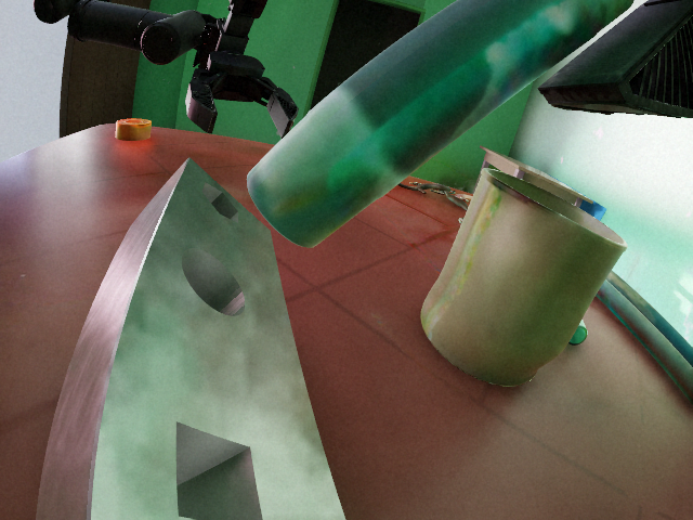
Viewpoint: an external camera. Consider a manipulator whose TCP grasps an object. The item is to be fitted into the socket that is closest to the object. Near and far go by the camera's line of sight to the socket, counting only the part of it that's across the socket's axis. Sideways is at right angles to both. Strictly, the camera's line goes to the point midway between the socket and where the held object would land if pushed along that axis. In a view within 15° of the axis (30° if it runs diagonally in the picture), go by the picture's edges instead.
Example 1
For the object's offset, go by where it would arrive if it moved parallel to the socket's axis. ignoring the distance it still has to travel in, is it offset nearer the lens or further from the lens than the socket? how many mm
nearer the lens, 13.0 mm

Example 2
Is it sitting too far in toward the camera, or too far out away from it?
Too far in toward the camera

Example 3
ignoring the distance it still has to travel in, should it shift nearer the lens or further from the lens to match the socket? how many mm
further from the lens, 13.0 mm

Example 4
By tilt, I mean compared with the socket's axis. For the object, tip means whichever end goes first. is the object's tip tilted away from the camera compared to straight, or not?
yes
